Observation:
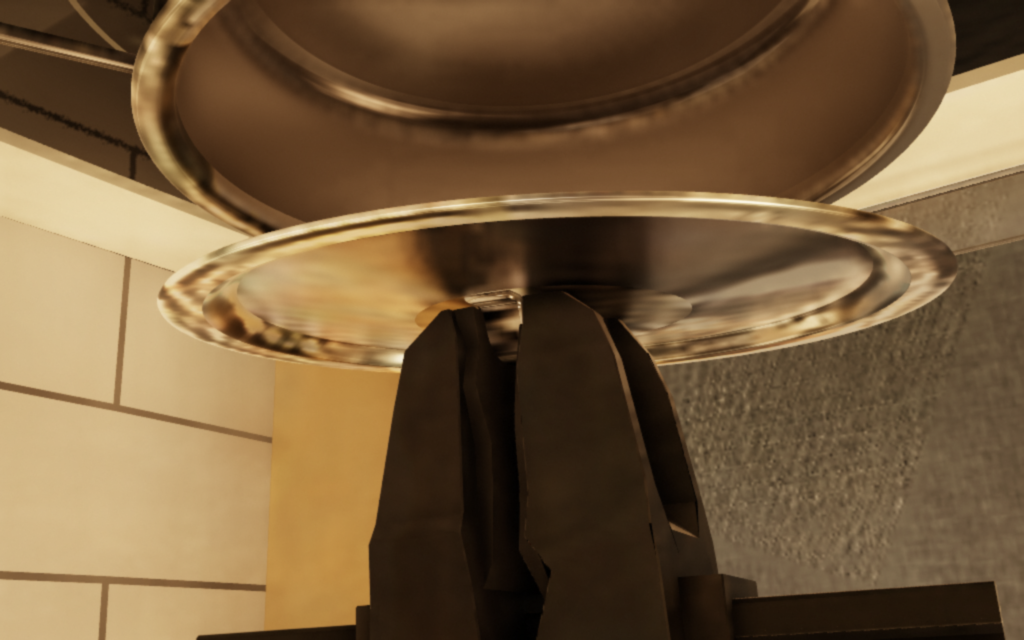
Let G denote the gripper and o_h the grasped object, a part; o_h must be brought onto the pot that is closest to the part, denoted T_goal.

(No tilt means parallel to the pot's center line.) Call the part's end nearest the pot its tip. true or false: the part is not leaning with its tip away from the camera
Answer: true
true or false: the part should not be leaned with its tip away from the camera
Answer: false
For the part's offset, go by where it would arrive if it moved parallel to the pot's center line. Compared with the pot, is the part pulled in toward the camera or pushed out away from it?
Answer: Pushed out
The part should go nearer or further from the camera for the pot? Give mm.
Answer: Nearer, 12.4 mm.
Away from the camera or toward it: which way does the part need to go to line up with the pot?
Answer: toward
